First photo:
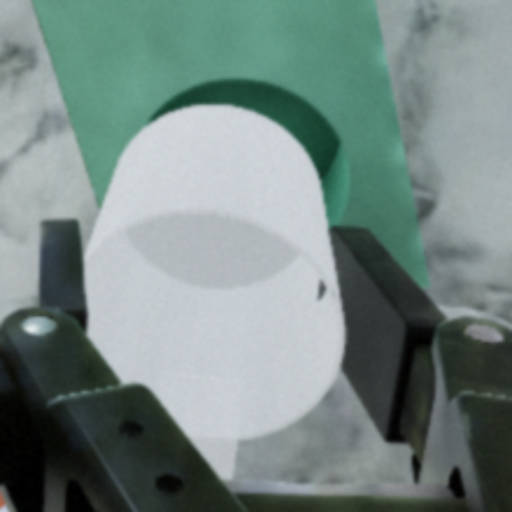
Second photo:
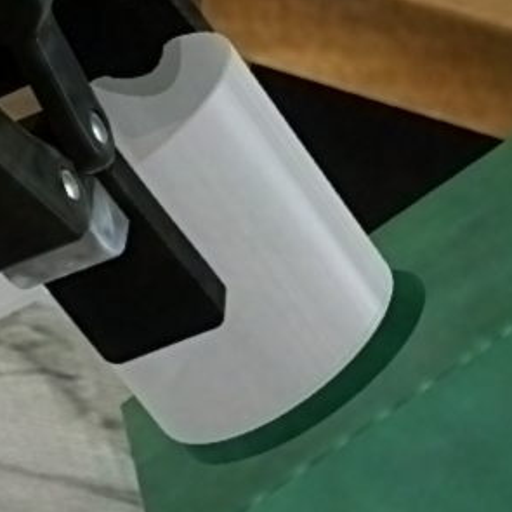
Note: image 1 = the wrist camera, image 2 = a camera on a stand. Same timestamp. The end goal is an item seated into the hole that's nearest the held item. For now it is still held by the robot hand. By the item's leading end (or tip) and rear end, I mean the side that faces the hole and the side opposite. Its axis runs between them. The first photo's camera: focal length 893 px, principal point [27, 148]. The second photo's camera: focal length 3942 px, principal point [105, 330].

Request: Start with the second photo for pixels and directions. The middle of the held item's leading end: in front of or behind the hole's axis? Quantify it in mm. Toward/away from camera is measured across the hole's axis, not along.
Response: 5.7 mm behind
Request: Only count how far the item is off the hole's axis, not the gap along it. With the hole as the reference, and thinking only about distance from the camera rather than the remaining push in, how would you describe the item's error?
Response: Further from the camera than the target
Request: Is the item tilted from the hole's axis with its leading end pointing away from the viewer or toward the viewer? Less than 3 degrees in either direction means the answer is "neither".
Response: neither
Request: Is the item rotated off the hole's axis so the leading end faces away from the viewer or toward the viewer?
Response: away
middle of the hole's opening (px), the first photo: [237, 180]
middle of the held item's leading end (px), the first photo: [214, 199]
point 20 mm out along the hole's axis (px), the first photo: [232, 225]
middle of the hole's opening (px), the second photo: [303, 365]
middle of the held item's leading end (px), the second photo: [278, 352]
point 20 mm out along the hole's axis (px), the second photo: [234, 273]
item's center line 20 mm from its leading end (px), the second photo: [211, 261]
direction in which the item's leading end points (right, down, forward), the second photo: [0.56, 0.74, 0.37]
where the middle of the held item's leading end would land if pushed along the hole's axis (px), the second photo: [286, 362]
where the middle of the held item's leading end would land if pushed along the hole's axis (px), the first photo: [215, 195]
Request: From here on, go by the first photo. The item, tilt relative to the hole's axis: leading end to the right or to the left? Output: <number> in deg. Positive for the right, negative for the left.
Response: -1
